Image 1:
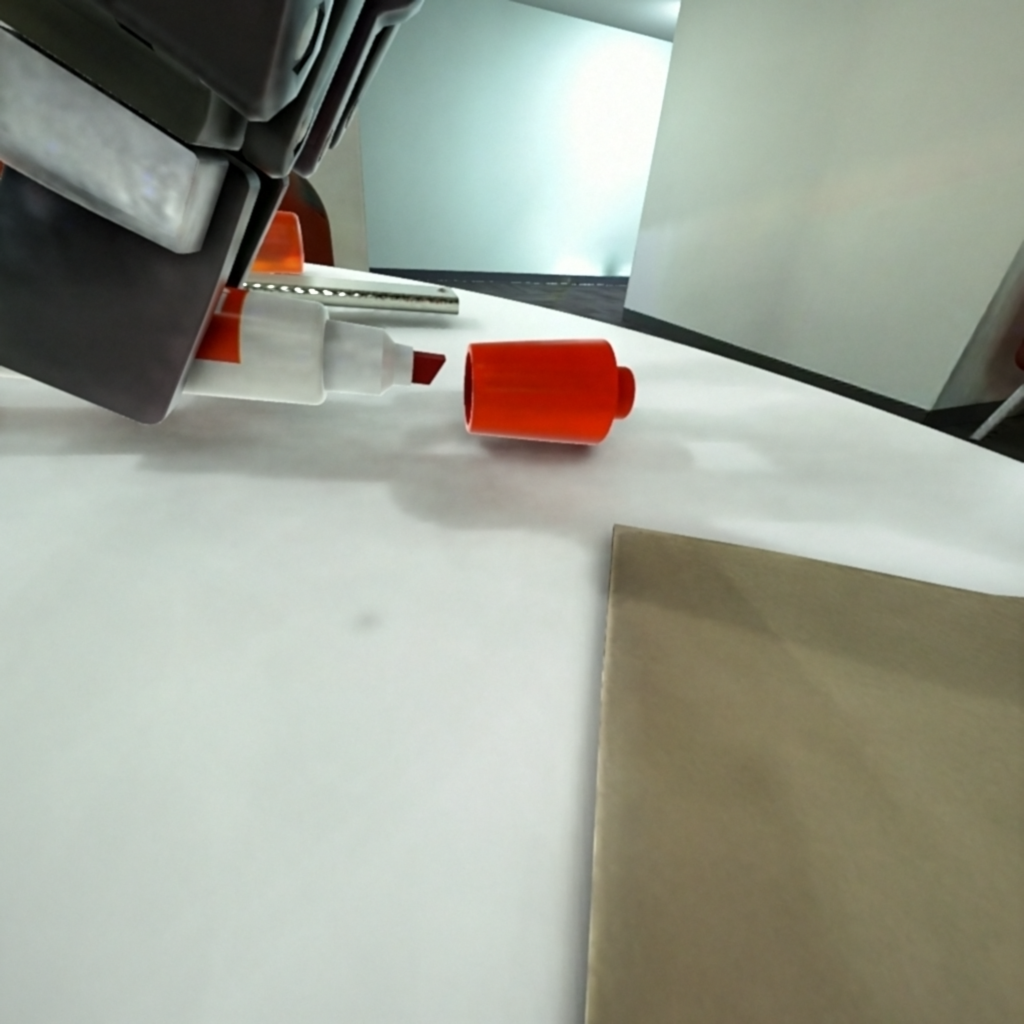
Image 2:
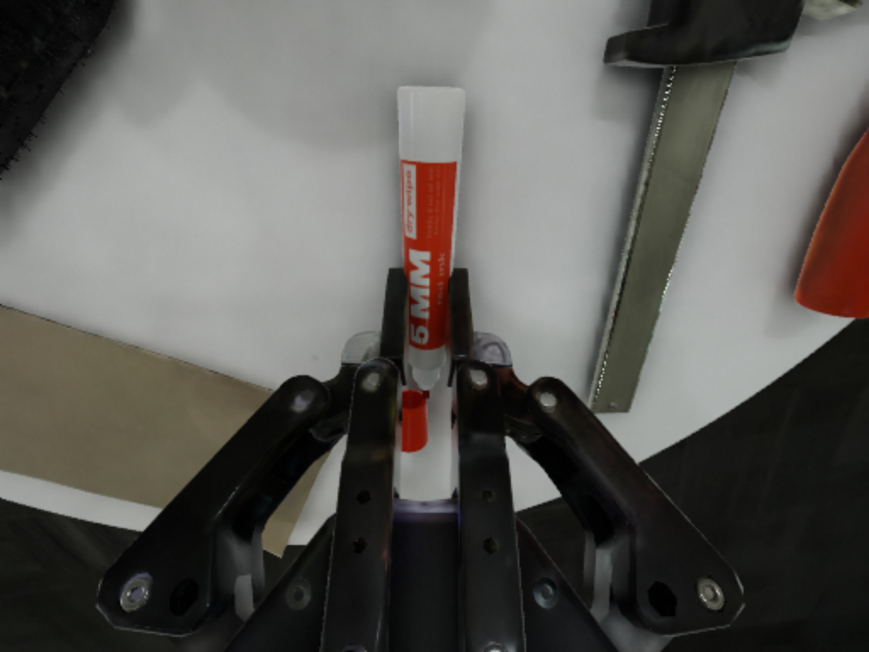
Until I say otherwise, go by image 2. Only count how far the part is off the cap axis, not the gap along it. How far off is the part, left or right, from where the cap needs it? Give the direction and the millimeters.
7 mm right

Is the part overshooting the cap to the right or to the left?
right

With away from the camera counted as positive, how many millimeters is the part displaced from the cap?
-2 mm

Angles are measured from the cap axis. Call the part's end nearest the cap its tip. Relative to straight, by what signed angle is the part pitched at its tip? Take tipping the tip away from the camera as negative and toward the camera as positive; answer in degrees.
-5°

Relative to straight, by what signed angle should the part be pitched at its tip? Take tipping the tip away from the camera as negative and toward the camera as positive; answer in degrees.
+5°

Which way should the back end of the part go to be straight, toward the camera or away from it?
Away from the camera, by 5°.
